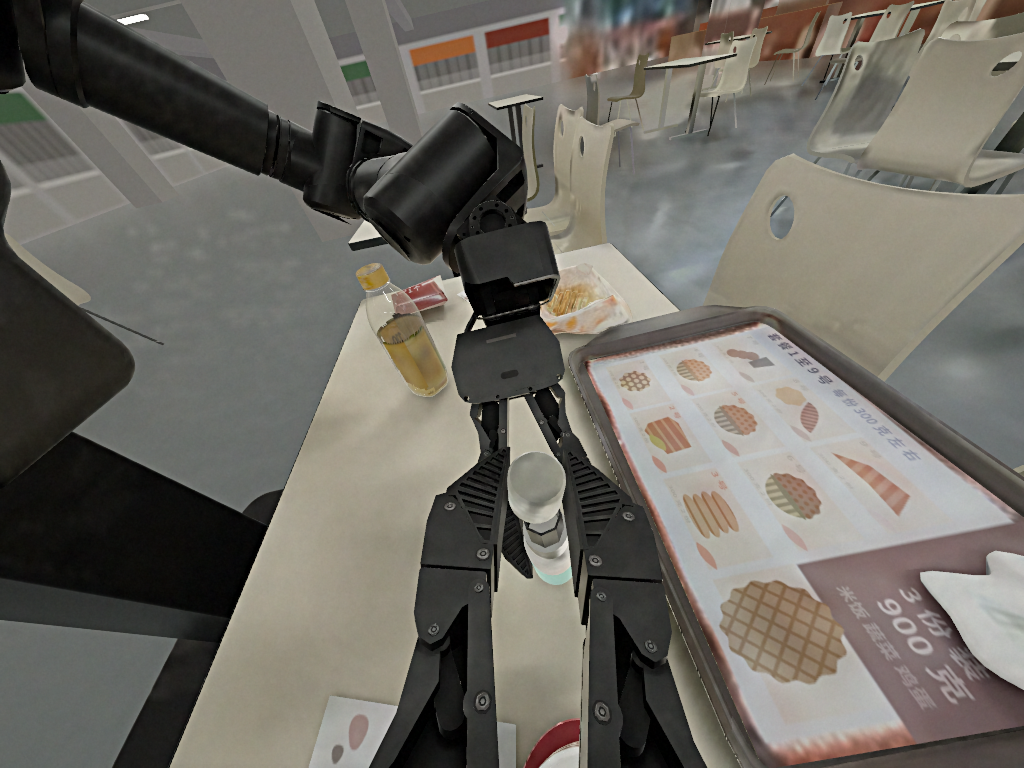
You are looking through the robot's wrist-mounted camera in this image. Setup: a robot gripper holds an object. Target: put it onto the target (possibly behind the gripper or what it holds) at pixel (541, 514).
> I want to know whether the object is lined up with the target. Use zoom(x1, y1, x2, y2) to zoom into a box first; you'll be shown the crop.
zoom(480, 430, 600, 550)
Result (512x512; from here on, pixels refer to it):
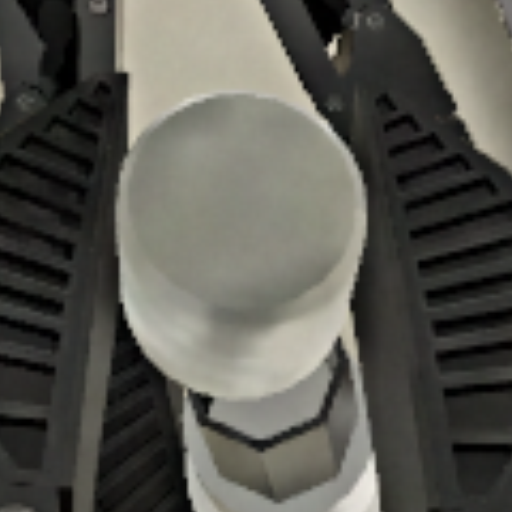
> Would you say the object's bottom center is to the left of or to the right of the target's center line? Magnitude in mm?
0.5 mm left
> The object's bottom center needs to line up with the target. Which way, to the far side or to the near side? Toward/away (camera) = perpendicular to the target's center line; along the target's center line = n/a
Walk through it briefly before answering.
Bottom at [233, 281], target at [260, 359]
Gap along the axis ≈ 20.2 mm
Pushed straight on, it lands at [251, 340]
Its miss has a component of 20.1 px to the far side
Scale that way ≈ 6.98 px/mm
Offset = 20.1 / 6.98 = 2.9 mm
Answer: near side
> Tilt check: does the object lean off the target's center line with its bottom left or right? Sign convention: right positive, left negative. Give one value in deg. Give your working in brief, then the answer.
Bottom at [233, 281]
20 mm back along its center line: [239, 216]
If it were straight, that would be at [212, 212]
The difference has a component of 24.7 px right
At about 8.12 px/mm, that's 24.7 / 8.12 = 3.0 mm
Its top leans asin(3.0 / 20) = 9° that way, so its bottom points left
Answer: -9
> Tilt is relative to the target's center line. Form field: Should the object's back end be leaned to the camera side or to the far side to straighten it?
The back end should be leaned 4° to the far side.
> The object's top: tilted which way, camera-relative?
Toward the camera.
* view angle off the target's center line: 22 degrees
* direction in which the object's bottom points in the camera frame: [0.02, 0.67, 0.74]
